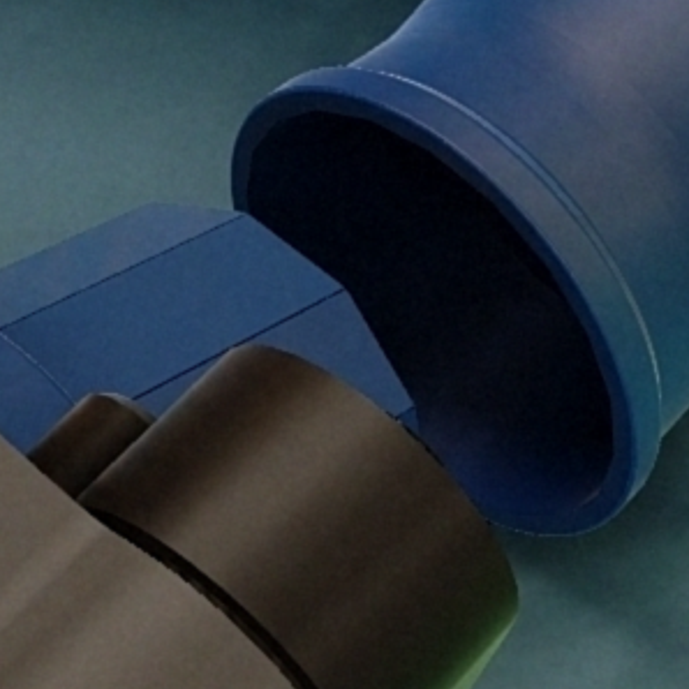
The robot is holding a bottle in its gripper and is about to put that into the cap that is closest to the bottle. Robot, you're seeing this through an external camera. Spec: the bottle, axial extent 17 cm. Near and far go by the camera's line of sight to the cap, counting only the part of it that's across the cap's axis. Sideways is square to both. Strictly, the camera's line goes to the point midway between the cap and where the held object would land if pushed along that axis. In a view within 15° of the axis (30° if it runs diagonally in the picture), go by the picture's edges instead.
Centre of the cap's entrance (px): (423, 321)
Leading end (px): (238, 434)
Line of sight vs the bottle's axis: 50°
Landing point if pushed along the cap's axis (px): (398, 301)
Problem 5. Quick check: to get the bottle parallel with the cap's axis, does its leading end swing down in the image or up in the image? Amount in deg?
Up, 8°
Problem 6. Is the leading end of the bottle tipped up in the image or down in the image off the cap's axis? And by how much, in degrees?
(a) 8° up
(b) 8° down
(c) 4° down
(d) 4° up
b
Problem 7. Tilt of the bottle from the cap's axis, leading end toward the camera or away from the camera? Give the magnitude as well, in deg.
Away, 16°
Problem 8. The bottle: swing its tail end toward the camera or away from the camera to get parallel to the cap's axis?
Away
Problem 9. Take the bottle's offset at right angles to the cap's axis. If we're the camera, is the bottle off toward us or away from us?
away from us
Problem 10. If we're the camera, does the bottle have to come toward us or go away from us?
toward us
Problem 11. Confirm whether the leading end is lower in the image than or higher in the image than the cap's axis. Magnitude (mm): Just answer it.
Higher, 2.8 mm
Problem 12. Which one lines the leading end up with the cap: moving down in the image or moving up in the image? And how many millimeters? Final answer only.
Down, 2.8 mm
